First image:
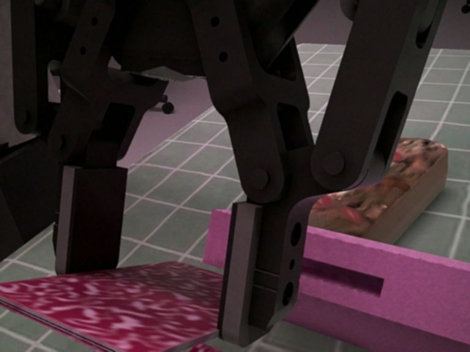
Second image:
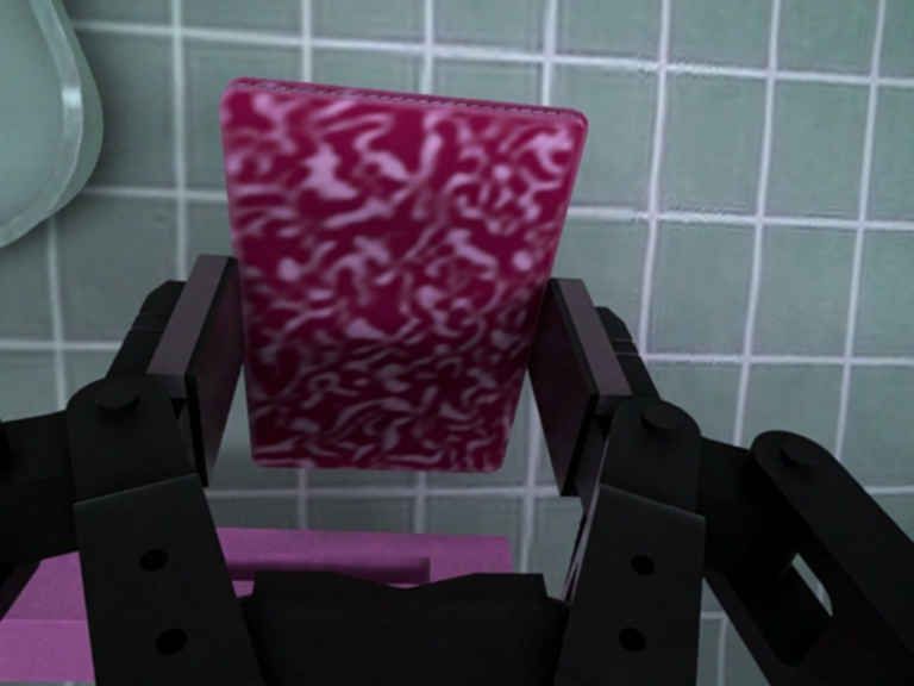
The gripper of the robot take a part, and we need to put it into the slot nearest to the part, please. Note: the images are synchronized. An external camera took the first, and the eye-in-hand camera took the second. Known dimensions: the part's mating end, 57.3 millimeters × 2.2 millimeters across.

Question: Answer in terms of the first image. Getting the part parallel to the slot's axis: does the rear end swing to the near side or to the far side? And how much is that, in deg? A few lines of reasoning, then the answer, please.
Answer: If it were straight, the part would be seen about 31° from end-on
It's seen about 31° from end-on
Its rear end leans 31 - 31 = 0°
Answer: 0°
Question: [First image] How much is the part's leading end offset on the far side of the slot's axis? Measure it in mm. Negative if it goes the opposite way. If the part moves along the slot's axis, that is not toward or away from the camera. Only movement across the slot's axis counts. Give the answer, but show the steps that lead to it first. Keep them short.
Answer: The first image: leading end at (234, 280), slot at (308, 267)
The second image: leading end at (379, 467), slot at (306, 568)
Let g be the gap along the axis, d the offset away from the first image's camera, and s the offset downward in the first image
s ≈ -0.1 mm
In the first image it looks 28.6 mm out along the axis: 0.38 g + 0.92 d = 28.6
In the second image it looks 21.3 mm out along the axis: 0.51 g + 0.27 d + 0.81 s = 21.3
Solving: g = 32.6 mm, d = 17.6 mm
Answer: 17.6
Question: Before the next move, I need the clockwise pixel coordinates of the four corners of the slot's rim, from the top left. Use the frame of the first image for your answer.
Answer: (246, 241), (384, 278), (380, 298), (243, 258)
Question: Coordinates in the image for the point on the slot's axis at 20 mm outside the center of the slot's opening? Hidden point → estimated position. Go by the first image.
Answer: (288, 271)
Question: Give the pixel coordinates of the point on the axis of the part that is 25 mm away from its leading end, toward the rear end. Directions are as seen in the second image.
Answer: (386, 391)
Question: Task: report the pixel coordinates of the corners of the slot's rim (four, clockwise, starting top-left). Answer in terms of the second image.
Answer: (180, 551), (430, 557), (431, 584), (172, 579)
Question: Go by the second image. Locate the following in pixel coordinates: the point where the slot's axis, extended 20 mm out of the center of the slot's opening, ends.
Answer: (306, 522)
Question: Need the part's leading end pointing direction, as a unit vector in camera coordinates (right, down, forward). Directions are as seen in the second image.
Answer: [-0.13, 0.75, 0.64]
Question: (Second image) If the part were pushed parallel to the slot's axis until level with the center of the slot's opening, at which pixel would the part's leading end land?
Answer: (371, 545)
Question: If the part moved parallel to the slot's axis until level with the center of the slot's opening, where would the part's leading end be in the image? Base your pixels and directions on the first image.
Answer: (272, 274)
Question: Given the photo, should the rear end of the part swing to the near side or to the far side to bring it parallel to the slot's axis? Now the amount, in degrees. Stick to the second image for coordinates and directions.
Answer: Near side, 1°
